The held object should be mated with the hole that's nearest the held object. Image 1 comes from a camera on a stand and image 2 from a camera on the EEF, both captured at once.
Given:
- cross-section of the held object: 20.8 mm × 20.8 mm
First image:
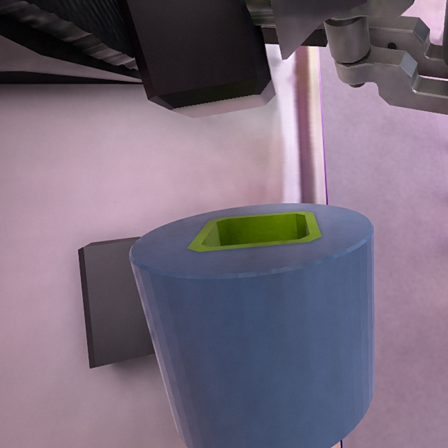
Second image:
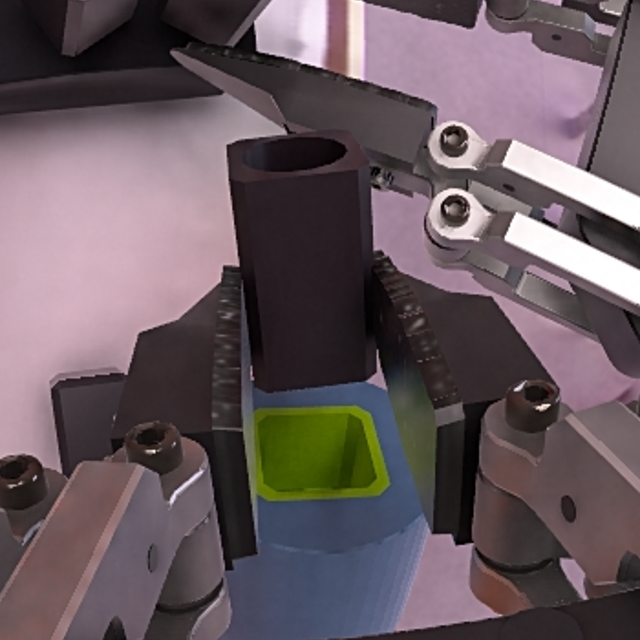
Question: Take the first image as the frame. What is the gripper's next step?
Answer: Swing the held object's tail end 7° right and 5° toward the camera, pivoting on its leading end. Move the held object 4 mm right and 4 mm away from the camera. Then push it straight in.
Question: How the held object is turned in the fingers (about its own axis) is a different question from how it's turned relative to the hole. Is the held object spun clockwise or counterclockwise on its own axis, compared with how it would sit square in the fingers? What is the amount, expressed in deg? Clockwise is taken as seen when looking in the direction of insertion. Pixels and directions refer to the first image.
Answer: Counterclockwise, 1°
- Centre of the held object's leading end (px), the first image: (223, 107)
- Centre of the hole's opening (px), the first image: (259, 227)
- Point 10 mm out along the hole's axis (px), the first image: (253, 184)
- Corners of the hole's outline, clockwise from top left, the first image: (218, 219), (304, 212), (310, 238), (198, 248)
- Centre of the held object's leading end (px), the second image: (311, 362)
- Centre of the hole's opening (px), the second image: (315, 450)
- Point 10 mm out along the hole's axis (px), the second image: (319, 413)
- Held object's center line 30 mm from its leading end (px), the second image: (298, 205)
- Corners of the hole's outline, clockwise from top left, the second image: (256, 415), (359, 412), (379, 486), (264, 492)
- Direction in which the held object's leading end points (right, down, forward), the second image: [0.13, 0.91, 0.39]
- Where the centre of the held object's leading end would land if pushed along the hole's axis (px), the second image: (300, 465)
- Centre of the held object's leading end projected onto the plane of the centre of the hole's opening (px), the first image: (241, 234)
